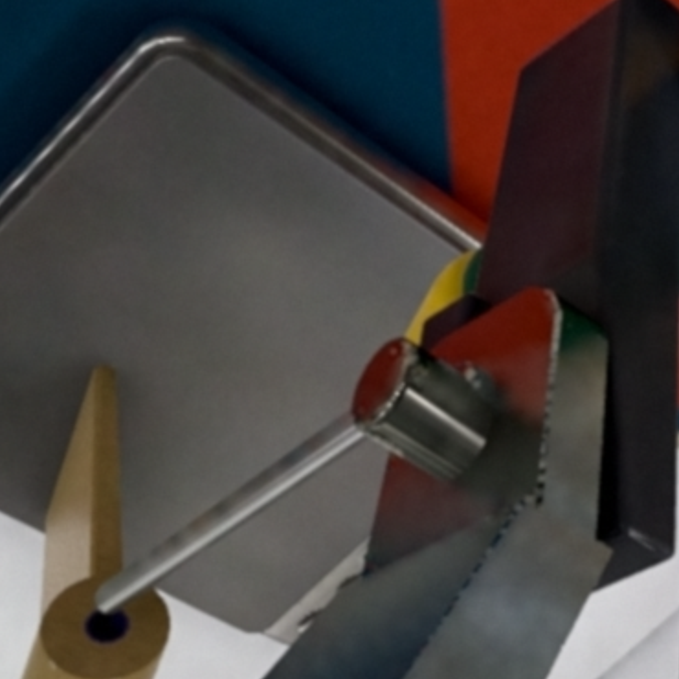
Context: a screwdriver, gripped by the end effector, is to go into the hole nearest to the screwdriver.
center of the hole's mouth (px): (107, 625)
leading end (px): (106, 600)
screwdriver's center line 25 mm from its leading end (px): (201, 534)
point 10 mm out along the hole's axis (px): (124, 576)
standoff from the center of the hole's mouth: 6.1 mm
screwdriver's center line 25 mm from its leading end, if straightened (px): (152, 471)
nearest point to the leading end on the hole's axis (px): (117, 595)
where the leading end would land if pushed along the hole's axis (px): (96, 630)

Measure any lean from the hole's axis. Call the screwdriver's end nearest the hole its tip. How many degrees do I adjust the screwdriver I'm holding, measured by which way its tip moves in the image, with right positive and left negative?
21°

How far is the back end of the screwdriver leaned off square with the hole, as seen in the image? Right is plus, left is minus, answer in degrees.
21°

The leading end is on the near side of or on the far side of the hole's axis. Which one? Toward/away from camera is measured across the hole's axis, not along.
near side

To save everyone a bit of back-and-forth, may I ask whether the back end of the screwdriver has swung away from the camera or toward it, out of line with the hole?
Toward
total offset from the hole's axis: 1.6 mm
